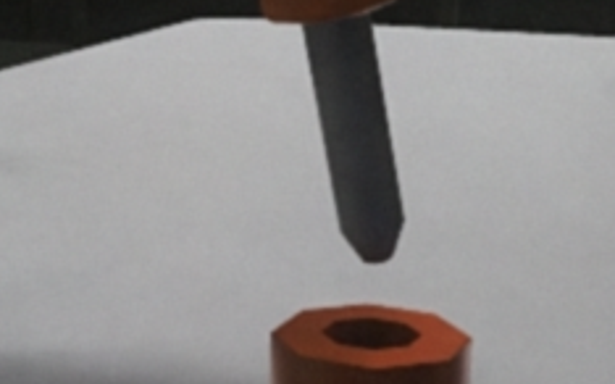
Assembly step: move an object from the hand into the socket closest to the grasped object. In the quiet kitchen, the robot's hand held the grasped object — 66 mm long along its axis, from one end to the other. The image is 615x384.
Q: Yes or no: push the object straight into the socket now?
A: No. Swing the object's rear end 12 degrees right and 6 degrees farther from the camera, pivoting on its lower end. Move the object 2.9 mm closer to the camera. Then guide it straight in.
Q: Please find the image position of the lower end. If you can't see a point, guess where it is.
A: (378, 259)
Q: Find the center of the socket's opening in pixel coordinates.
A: (371, 333)
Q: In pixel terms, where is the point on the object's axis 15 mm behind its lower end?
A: (354, 126)
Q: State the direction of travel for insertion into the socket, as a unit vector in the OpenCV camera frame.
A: [-0.02, 0.96, 0.28]
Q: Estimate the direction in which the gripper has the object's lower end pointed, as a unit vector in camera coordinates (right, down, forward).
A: [0.20, 0.92, 0.35]
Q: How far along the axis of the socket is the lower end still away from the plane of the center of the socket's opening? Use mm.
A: 7.5 mm
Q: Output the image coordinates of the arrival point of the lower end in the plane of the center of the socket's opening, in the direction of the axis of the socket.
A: (375, 325)
